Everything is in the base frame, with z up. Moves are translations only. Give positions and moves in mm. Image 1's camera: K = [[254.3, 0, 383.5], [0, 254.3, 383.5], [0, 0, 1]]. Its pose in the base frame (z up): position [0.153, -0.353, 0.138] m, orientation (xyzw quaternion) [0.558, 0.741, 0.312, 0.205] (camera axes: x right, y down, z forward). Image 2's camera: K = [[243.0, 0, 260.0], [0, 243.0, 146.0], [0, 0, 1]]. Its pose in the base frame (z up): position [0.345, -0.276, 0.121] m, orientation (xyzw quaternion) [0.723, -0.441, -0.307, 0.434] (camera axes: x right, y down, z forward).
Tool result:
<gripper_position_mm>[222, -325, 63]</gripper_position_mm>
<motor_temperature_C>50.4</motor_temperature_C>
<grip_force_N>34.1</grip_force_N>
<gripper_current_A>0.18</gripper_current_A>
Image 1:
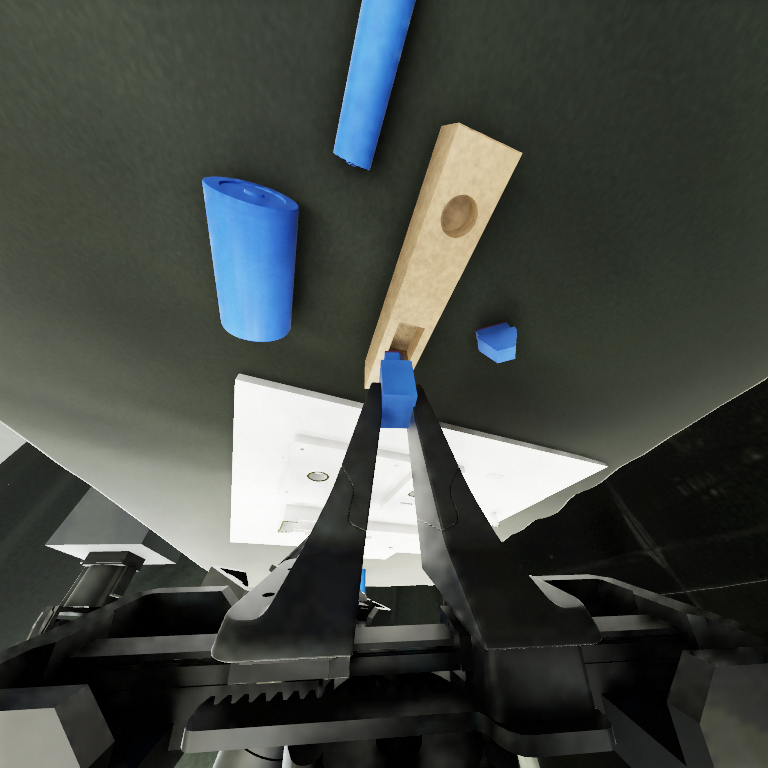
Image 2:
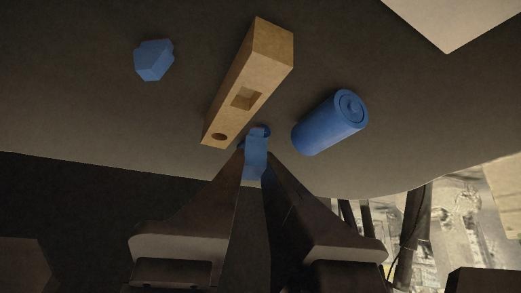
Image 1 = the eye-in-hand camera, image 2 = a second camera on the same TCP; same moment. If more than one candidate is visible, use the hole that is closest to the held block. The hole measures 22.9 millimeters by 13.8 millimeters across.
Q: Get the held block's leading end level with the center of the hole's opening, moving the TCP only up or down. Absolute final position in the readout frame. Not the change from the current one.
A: [222, -325, 41]
